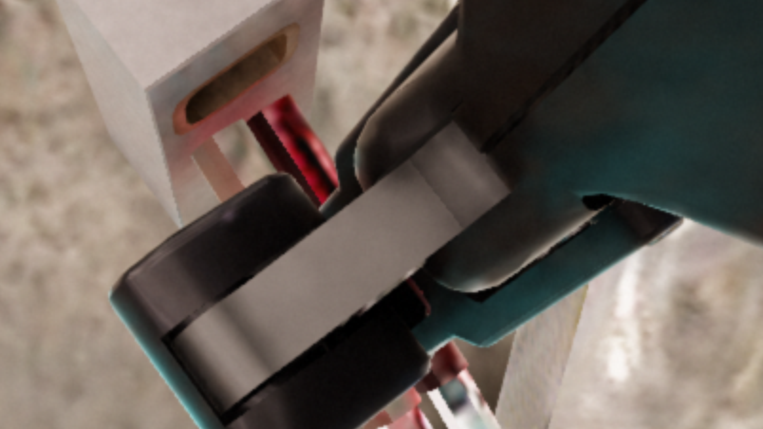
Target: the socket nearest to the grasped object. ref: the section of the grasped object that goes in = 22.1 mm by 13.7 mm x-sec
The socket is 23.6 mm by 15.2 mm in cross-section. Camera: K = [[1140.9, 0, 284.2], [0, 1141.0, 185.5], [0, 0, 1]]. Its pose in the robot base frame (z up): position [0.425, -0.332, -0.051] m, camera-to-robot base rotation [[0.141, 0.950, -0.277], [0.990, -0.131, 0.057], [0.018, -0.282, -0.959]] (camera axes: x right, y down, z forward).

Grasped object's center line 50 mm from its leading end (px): [377, 338]

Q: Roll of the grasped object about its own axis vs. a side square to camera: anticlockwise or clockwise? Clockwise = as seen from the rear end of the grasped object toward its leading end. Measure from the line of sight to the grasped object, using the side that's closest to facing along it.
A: Clockwise
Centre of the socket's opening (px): [236, 80]

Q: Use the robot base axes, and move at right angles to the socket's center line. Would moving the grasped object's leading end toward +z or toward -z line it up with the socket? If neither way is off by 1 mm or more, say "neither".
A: +z

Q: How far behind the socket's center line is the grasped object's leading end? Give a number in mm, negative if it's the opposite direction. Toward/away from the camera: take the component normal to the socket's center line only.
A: 13

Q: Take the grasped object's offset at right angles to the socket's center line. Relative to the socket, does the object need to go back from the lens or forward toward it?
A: Forward toward the lens, 13 mm.
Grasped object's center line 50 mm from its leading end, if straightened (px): [400, 324]
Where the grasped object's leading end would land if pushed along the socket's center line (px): [230, 112]

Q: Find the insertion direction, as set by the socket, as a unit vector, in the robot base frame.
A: [-0.87, -0.49, 0.00]

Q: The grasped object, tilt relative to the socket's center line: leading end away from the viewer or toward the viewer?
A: Toward

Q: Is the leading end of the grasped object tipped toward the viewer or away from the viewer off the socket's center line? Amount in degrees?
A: Toward, 10.5°

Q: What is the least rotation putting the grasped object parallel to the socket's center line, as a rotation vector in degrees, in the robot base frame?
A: [6, -10, 4]

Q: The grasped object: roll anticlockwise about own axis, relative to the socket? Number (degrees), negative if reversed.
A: -18.3
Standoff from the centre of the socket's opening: 3 mm
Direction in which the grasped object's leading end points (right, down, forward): [-0.54, -0.84, 0.03]
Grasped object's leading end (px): [239, 123]
